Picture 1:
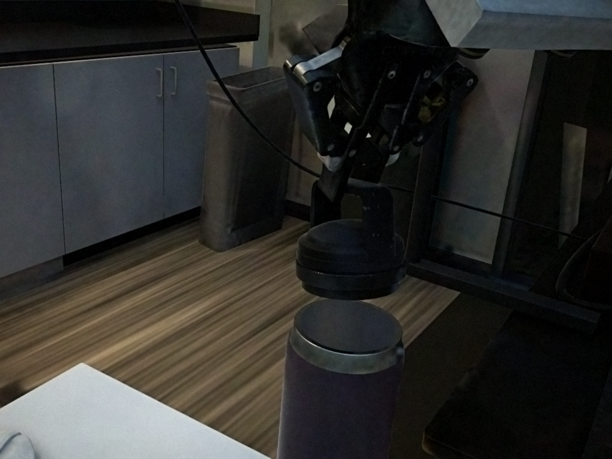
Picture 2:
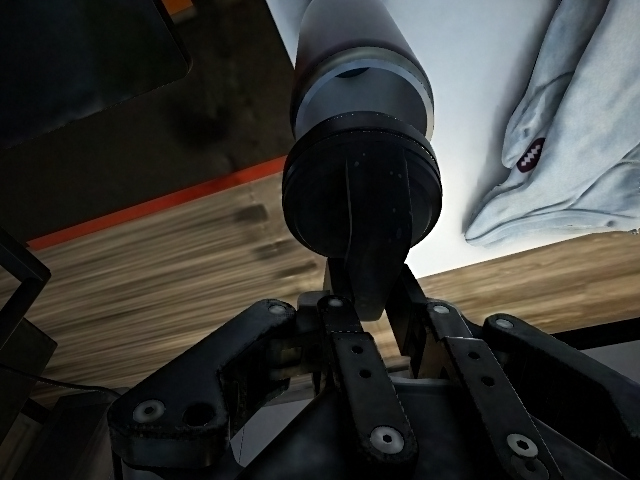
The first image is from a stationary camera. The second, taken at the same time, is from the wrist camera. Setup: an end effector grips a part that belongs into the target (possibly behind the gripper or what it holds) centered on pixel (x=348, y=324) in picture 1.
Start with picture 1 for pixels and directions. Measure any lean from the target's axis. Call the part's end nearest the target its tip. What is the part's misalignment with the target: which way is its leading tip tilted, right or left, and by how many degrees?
Right, 6 degrees
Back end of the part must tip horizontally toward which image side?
Right
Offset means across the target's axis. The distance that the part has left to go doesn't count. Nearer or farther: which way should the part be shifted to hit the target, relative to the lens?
Nearer
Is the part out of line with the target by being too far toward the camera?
No
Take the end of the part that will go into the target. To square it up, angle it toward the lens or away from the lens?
Away from the lens
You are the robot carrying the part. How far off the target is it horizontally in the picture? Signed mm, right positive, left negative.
-2 mm
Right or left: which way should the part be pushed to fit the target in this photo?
It should be pushed to the right.
